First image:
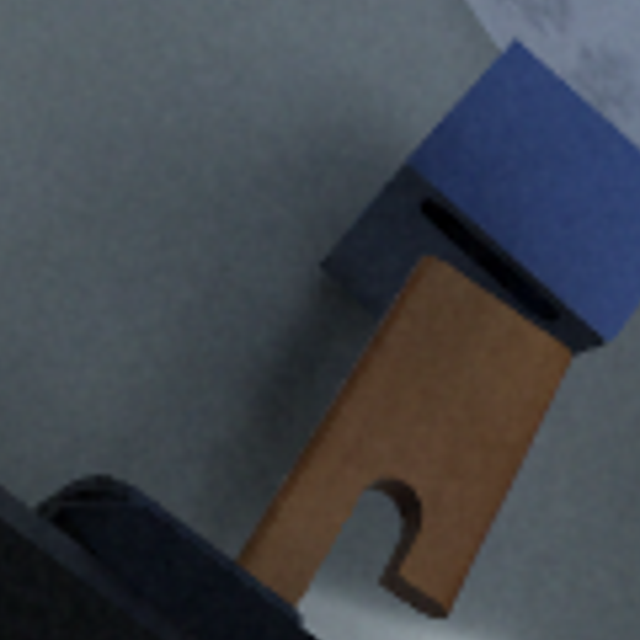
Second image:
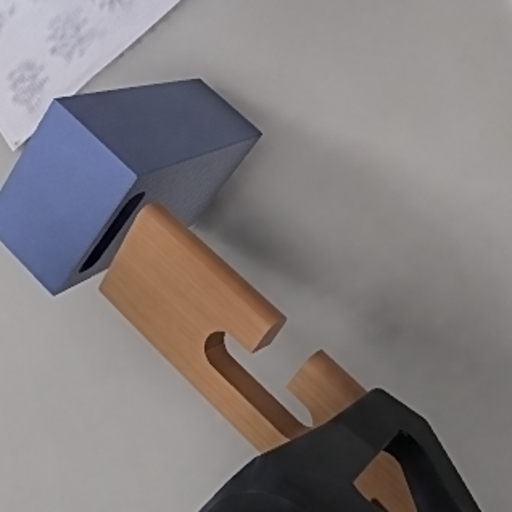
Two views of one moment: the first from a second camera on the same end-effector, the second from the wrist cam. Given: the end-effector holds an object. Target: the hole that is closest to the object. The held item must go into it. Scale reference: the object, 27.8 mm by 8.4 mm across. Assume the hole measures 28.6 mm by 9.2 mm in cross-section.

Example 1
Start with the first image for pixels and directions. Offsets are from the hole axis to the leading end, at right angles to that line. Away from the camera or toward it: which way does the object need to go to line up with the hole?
away
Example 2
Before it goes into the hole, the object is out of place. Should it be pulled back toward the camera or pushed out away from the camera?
Pushed out
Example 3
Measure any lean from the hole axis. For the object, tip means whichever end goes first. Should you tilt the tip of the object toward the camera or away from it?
toward
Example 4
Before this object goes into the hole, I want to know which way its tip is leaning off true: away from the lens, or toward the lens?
Away from the lens
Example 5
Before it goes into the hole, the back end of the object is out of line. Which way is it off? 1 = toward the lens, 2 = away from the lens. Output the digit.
1
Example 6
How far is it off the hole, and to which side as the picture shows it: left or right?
5.6 mm to the right
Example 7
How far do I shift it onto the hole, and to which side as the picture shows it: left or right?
5.6 mm to the left
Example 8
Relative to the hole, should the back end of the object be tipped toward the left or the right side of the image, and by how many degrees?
Toward the left side, 8 degrees
